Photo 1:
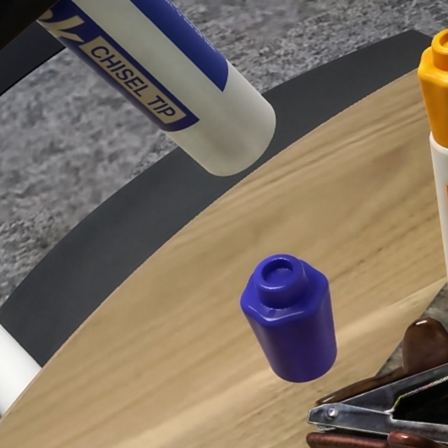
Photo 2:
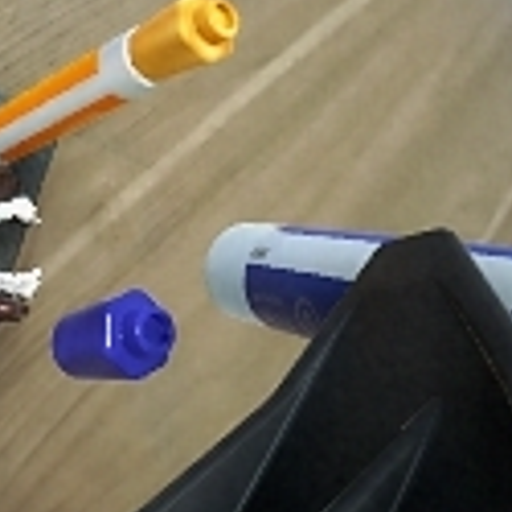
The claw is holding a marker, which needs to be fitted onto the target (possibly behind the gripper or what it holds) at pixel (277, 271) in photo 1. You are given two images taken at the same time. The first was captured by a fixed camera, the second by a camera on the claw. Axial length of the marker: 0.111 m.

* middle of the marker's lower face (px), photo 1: (238, 137)
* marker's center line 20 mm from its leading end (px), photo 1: (176, 78)
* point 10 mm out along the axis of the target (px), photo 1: (267, 237)
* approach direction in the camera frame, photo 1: [0.26, 0.64, 0.72]
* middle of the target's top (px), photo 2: (157, 330)
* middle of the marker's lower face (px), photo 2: (246, 271)
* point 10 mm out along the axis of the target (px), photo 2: (188, 324)
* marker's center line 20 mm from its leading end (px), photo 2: (301, 281)
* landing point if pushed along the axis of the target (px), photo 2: (143, 295)
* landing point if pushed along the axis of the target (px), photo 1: (271, 246)
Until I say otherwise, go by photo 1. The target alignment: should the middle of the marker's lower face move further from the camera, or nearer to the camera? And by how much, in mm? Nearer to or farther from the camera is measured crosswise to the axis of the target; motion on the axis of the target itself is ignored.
7.7 mm nearer
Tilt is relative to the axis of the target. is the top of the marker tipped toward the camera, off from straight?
yes
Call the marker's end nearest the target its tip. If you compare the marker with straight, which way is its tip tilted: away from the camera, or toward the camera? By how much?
Away from the camera, 7 degrees
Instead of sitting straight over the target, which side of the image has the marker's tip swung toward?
Right
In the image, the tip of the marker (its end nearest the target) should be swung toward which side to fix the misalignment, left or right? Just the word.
left
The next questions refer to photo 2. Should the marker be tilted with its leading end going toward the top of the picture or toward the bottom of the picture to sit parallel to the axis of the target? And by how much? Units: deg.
11° down
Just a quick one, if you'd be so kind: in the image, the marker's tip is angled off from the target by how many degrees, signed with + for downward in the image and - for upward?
-11°
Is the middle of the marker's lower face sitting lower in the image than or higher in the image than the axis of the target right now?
higher
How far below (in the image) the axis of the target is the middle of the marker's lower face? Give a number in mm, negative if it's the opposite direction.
-7.6
